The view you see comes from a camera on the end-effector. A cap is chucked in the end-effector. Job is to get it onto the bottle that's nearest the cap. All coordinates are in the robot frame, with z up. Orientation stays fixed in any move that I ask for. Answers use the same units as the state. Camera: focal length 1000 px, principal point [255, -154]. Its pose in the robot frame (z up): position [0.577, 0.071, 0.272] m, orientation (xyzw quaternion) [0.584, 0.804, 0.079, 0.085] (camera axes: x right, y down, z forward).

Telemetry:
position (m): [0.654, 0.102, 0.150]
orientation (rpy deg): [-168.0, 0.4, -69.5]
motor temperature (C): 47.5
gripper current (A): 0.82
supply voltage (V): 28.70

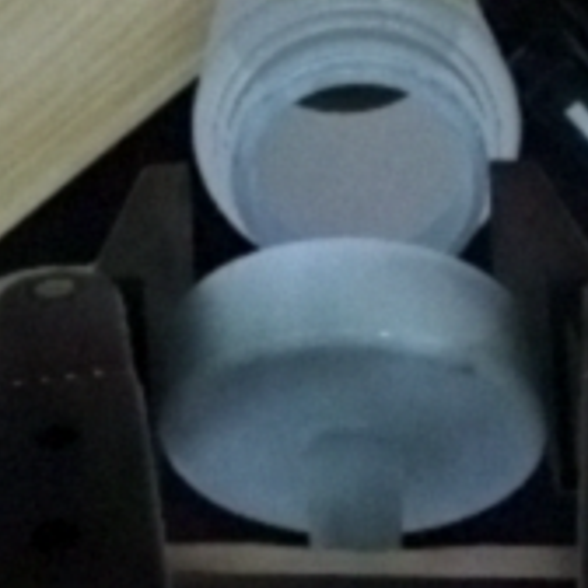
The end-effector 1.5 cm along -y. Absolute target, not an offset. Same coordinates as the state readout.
[0.654, 0.087, 0.150]
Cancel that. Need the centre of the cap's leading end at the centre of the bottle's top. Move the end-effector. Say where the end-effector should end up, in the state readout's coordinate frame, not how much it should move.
[0.649, 0.103, 0.125]
